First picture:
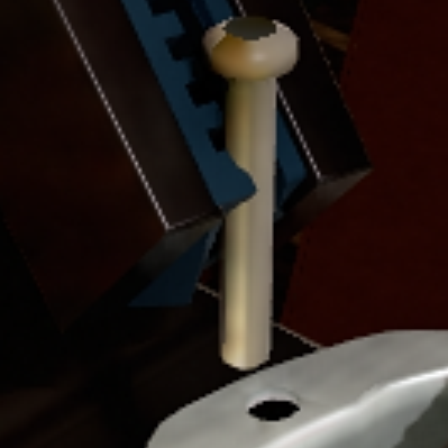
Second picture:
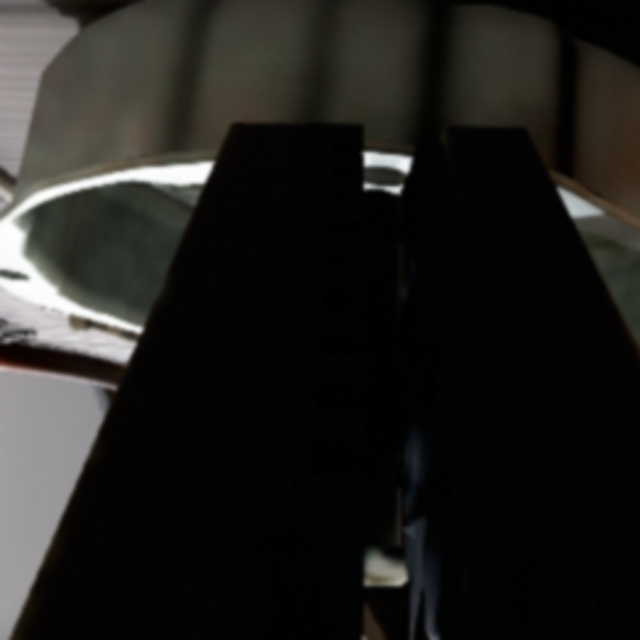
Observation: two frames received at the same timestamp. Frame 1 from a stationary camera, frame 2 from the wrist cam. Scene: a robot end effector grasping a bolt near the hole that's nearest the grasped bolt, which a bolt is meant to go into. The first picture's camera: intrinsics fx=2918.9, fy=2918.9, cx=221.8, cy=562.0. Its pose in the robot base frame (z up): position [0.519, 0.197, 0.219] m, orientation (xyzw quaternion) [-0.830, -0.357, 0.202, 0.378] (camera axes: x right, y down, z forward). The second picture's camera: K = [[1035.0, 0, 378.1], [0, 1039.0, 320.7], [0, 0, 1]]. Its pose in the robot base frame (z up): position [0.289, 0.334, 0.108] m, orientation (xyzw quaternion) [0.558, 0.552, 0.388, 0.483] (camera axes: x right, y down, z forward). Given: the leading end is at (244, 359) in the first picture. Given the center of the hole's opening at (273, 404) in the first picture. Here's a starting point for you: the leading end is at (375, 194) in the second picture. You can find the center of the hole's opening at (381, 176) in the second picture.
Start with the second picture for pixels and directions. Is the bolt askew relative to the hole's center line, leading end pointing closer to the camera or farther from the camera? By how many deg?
0°

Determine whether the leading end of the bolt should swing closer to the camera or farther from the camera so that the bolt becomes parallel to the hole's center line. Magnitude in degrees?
0°

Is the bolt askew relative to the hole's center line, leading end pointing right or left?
left

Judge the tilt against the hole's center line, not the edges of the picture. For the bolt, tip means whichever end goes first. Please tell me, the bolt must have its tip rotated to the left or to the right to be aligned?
To the right.

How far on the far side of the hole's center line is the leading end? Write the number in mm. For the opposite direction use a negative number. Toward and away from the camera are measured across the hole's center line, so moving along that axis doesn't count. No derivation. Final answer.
-3

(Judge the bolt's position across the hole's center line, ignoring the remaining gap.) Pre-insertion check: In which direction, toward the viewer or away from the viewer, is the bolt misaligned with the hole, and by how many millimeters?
Toward the viewer, 3 mm
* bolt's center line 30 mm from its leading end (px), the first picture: (250, 29)
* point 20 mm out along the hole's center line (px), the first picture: (259, 200)
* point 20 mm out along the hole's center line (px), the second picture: (356, 412)
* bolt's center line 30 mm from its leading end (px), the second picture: (372, 582)
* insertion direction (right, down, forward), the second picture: [0.10, -0.97, 0.23]
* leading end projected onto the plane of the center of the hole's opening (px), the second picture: (378, 160)
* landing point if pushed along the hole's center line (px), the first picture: (246, 388)
